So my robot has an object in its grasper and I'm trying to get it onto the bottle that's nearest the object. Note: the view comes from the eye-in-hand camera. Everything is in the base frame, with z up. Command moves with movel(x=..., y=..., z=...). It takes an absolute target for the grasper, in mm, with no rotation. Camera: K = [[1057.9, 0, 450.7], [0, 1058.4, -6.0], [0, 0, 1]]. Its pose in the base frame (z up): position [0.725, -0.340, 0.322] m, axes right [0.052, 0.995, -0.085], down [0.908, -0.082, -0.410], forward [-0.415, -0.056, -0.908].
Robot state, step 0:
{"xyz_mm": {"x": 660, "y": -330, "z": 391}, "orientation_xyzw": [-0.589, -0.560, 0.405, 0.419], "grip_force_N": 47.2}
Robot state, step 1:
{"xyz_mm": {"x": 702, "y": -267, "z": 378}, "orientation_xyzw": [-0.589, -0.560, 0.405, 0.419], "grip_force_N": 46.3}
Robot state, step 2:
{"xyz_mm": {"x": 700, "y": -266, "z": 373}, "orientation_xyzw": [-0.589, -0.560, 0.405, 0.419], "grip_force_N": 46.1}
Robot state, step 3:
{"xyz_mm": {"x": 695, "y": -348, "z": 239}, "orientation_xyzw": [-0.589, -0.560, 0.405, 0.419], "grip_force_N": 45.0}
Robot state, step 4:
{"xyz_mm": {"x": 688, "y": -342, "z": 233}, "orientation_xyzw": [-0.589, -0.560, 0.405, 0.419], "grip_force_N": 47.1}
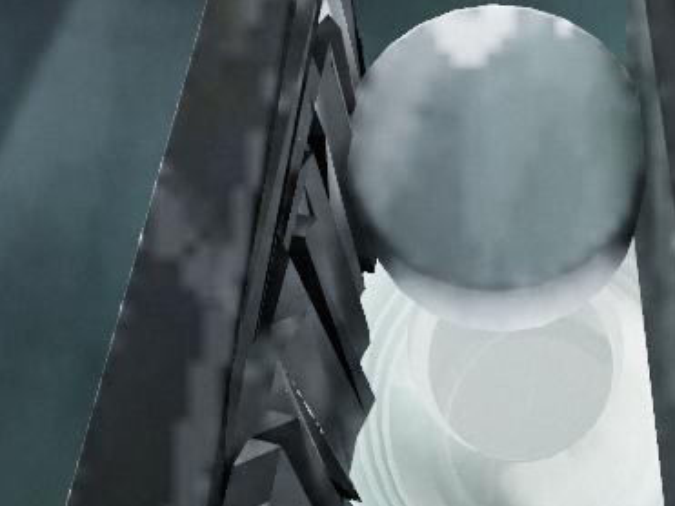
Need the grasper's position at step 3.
{"x": 695, "y": -348, "z": 239}
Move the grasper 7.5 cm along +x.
movel(x=763, y=-342, z=233)
